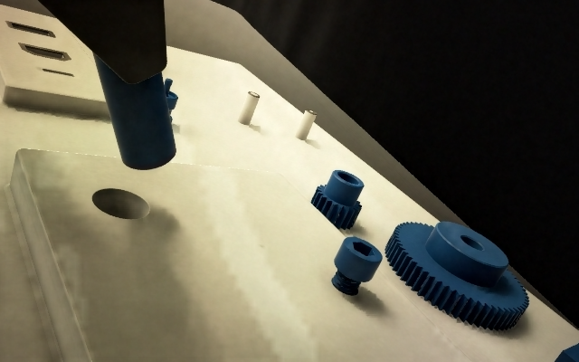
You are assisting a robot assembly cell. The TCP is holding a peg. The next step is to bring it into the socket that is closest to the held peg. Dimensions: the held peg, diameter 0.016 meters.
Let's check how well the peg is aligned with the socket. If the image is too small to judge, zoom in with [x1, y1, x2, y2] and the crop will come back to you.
[60, 50, 270, 260]
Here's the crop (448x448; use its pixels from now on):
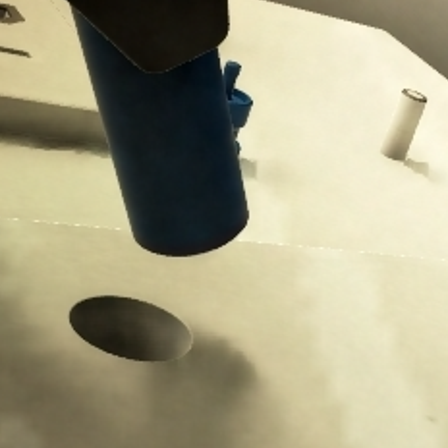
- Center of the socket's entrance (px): [132, 327]
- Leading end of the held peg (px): [191, 224]
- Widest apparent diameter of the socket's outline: 124 px
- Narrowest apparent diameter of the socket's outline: 59 px
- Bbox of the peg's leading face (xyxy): [132, 191, 249, 259]
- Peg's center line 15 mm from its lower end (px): [170, 131]
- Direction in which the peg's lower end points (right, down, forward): [0.02, 0.78, 0.63]

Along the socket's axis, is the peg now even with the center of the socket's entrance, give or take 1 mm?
No
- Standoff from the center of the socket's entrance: 15.8 mm
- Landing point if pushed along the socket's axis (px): [161, 319]
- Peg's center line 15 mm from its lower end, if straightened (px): [222, 127]

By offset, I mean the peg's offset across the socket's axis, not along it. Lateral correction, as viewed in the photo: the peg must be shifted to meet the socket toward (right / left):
Left

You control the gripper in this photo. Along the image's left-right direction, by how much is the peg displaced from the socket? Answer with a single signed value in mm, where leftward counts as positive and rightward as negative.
-3.6 mm

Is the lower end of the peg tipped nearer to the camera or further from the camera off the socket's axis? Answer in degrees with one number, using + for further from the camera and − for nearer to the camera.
+14

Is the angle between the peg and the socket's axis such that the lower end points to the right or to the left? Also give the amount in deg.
24° right

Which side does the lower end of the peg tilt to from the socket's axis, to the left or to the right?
Right

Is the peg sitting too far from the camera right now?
Yes

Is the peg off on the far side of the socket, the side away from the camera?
Yes
